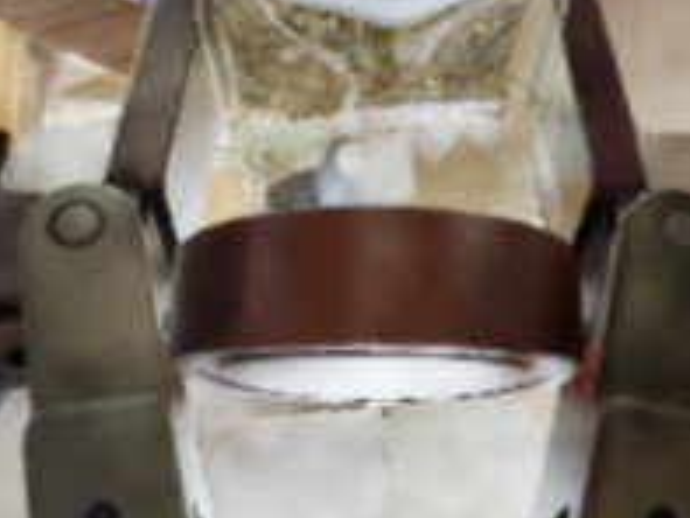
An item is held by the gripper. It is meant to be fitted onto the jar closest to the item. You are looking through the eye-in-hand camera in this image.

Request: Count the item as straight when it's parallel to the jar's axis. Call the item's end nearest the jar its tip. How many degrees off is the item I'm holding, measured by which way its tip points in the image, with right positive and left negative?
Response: 7°

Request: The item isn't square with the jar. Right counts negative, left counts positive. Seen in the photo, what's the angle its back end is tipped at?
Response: 7°

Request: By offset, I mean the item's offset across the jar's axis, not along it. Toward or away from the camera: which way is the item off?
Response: Toward the camera

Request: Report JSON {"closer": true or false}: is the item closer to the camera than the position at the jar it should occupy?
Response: {"closer": true}

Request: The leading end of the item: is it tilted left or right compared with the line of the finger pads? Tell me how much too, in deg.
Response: 0°

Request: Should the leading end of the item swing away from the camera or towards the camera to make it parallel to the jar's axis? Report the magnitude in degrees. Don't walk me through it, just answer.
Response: 1° towards

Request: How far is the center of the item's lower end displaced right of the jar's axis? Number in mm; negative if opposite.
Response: -3.4
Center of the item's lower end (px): (376, 269)
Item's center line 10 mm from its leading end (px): (374, 360)
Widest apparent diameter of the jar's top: 324 px
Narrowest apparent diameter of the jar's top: 89 px
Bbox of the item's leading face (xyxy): [175, 202, 577, 312]
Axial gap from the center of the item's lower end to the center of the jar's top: 3.7 mm
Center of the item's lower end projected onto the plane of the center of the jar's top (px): (372, 237)
